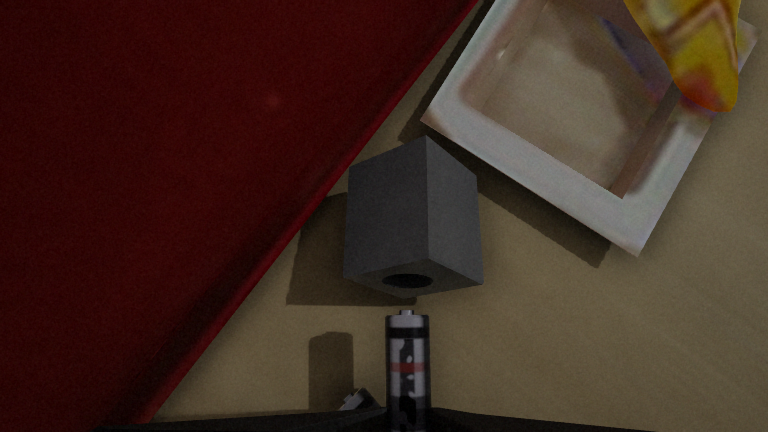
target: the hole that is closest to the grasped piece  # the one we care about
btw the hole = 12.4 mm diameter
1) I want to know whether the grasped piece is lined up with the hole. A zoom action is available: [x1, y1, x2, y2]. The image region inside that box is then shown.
[280, 142, 570, 432]
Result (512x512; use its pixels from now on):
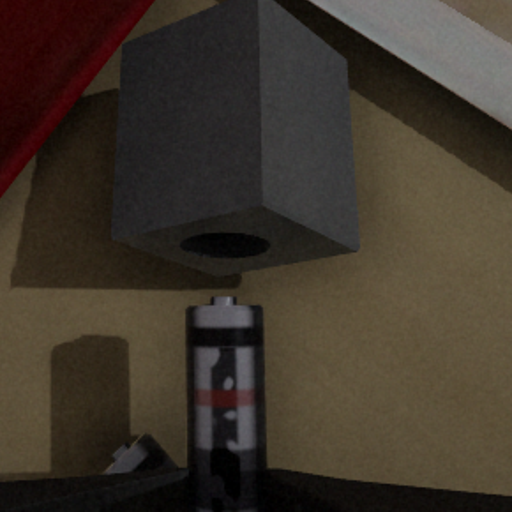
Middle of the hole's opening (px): (224, 246)
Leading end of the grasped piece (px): (223, 296)
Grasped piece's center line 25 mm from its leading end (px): (227, 499)
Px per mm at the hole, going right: 7.2
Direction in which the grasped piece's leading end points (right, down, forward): [-0.01, -0.99, 0.16]
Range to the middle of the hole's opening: 11.6 cm
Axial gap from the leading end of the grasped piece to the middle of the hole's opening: 7.9 mm
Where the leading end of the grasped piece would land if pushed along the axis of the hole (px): (223, 238)
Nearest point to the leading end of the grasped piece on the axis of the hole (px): (225, 302)
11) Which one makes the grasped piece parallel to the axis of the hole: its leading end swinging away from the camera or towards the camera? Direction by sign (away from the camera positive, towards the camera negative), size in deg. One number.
+15
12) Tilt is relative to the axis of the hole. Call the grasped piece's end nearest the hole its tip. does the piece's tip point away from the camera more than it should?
no
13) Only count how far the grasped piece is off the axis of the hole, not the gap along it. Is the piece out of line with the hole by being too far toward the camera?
Yes
